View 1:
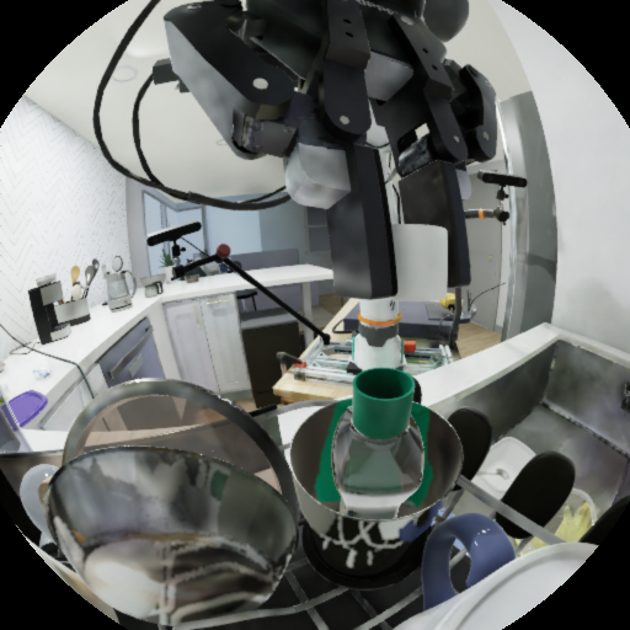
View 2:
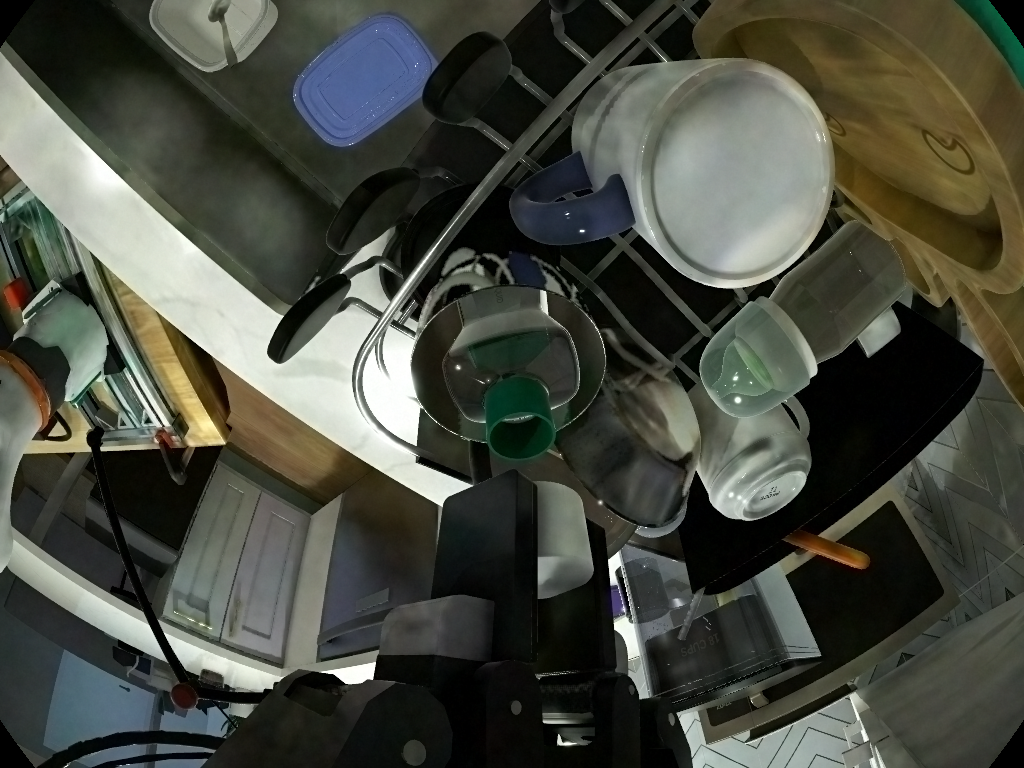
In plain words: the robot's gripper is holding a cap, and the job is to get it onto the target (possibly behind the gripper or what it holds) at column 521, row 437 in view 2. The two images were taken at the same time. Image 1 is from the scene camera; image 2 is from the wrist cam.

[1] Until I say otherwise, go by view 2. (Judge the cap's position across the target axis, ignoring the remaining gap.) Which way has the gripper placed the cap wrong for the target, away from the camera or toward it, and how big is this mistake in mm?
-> Toward the camera, 5.1 mm.
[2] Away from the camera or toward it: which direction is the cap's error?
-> Toward the camera.
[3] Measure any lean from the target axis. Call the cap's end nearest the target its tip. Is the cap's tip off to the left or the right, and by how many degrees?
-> The right, 2.5°
